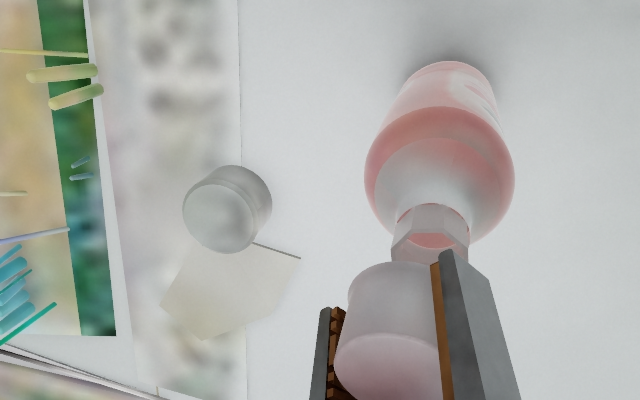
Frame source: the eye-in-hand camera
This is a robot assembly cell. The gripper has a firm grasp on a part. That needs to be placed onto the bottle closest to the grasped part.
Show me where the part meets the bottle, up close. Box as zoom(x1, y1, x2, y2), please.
zoom(300, 130, 570, 400)
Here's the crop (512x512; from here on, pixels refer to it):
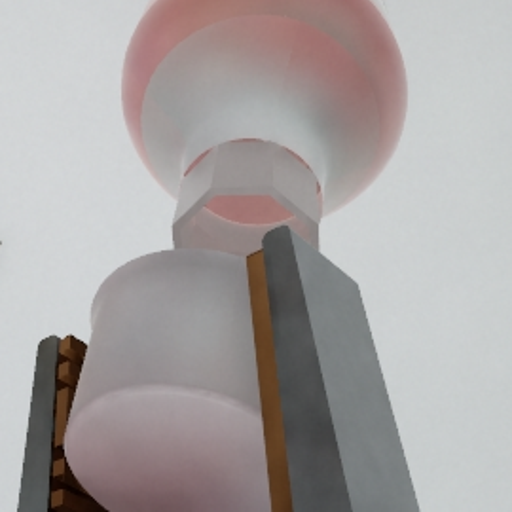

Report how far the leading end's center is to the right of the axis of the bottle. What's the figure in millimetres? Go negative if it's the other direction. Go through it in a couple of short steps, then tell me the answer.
Leading end at (202, 335), bottle at (244, 251)
Gap along the axis ≈ 25.0 mm
Pushed straight on, it lands at (215, 249)
Its miss has a component of 29.0 px to the left
Scale that way ≈ 6.4 px/mm
Offset = 29.0 / 6.4 = 4.5 mm
So: -4.5

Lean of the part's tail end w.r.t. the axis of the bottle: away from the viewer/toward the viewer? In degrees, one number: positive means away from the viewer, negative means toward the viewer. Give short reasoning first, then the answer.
Leading end at (202, 335)
20 mm back along its center line: (185, 456)
If it were straight, that would be at (188, 428)
The difference has a component of 31.2 px away from the viewer
At about 6.71 px/mm, that's 31.2 / 6.71 = 4.6 mm
Its tail end leans asin(4.6 / 20) = 13° that way, so its leading end points toward the viewer
So: 13

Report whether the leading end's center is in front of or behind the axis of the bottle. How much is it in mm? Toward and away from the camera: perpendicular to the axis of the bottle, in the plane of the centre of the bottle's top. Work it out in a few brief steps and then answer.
Leading end at (202, 335), bottle at (244, 251)
Gap along the axis ≈ 25.0 mm
Pushed straight on, it lands at (215, 249)
Its miss has a component of 1.3 px away from the viewer
Scale that way ≈ 5.53 px/mm
Offset = 1.3 / 5.53 = 0.2 mm
So: behind, 0.2 mm

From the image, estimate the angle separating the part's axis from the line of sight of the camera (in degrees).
47 degrees

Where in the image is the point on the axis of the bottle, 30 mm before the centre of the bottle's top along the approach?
(234, 360)

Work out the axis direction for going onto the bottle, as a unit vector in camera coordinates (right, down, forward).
[0.24, -0.37, 0.90]

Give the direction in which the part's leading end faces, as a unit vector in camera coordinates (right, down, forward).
[0.24, -0.57, 0.79]
